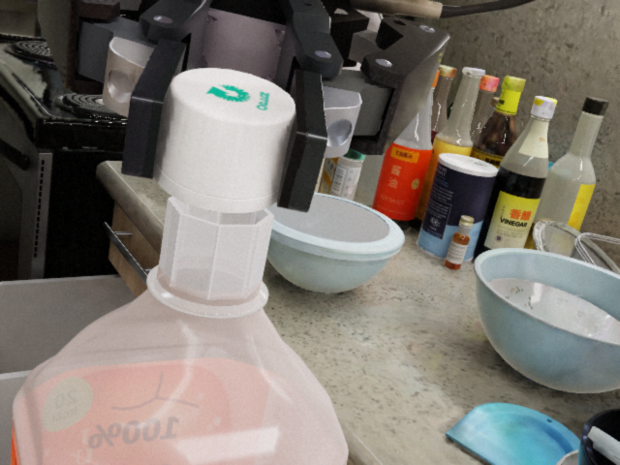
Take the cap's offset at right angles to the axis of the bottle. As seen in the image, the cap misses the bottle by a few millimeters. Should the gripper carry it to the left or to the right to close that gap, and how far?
To the right, 1.9 mm

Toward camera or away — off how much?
2.1 mm toward the camera.

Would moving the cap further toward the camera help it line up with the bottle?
No

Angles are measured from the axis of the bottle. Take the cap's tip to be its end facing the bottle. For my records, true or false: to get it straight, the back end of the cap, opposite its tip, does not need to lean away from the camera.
False

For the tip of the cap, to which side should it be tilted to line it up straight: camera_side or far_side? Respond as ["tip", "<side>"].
["tip", "camera_side"]

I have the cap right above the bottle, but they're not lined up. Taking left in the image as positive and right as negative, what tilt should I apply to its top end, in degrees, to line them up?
2°

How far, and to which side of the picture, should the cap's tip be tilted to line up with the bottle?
2° to the right
